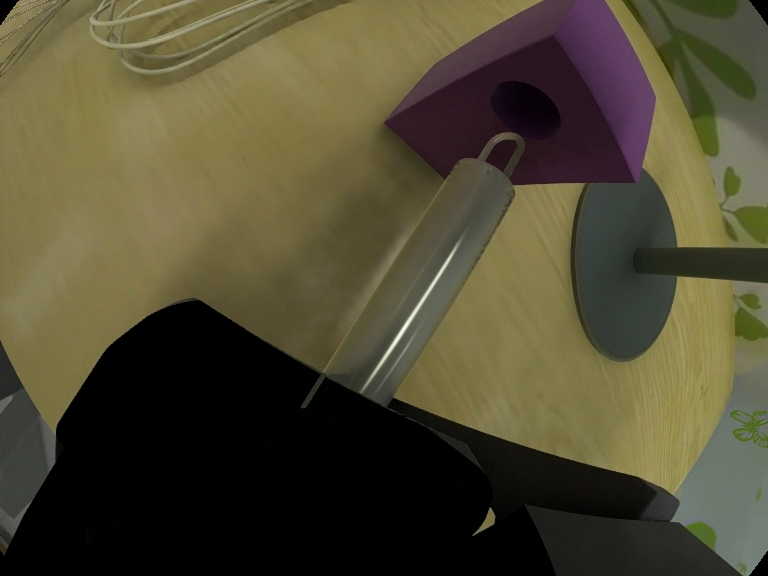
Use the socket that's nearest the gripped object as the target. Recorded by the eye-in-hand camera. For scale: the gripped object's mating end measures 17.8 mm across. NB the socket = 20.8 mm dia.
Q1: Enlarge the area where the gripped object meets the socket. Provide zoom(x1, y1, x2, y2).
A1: zoom(380, 30, 630, 280)
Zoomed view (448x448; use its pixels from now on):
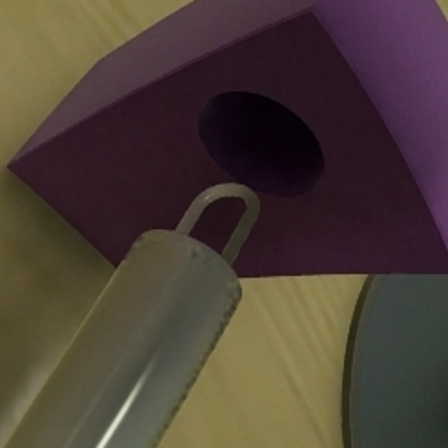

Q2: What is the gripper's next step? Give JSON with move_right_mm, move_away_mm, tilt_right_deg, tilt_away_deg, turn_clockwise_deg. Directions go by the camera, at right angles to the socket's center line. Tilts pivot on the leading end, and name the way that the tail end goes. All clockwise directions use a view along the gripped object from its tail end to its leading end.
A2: {"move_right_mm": -0.2, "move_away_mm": -8.2, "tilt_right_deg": -1, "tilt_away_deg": -1, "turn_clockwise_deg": 0}
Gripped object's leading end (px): (237, 185)
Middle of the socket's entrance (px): (259, 146)
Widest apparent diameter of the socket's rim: 139 px
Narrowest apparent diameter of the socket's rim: 88 px
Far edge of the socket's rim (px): (238, 181)
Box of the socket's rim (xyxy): [197, 91, 324, 196]
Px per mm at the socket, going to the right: 6.7
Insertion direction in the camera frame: [0.55, -0.83, 0.06]
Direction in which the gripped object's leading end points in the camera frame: [0.53, -0.84, 0.05]
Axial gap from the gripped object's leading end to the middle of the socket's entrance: 2.6 mm
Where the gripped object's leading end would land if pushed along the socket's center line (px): (243, 175)
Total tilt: 1 degree
